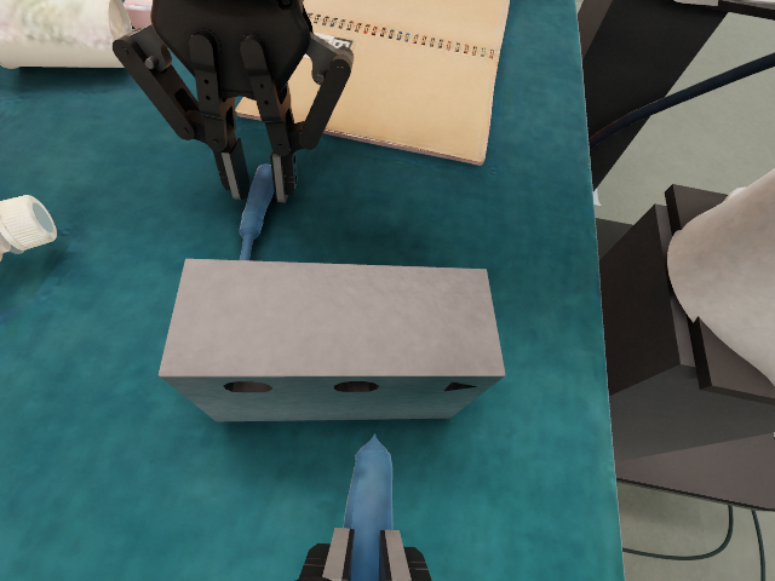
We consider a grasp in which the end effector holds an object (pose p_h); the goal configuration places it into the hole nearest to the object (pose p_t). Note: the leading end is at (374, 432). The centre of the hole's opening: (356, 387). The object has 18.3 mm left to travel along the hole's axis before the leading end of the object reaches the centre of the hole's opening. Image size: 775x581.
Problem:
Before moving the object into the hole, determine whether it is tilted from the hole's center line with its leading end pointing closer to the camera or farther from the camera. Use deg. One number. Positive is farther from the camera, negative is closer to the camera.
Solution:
8.6
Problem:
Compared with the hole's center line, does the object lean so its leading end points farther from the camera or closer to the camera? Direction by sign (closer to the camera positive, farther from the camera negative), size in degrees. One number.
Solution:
-8.6
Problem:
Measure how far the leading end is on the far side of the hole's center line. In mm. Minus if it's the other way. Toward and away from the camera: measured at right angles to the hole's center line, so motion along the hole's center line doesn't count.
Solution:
0.5
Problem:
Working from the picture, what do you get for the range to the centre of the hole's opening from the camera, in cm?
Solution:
17.5 cm
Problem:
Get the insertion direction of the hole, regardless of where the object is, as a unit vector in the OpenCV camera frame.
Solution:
[-0.04, -0.88, 0.47]
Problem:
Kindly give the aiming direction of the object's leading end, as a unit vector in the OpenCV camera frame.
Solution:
[0.06, -0.80, 0.60]
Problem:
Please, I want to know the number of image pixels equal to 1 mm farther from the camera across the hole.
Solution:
0.6
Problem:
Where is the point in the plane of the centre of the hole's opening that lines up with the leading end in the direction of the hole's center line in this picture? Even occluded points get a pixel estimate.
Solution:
(373, 387)
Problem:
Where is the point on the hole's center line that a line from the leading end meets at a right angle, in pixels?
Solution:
(356, 433)
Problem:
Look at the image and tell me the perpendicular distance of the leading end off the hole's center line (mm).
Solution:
7.3
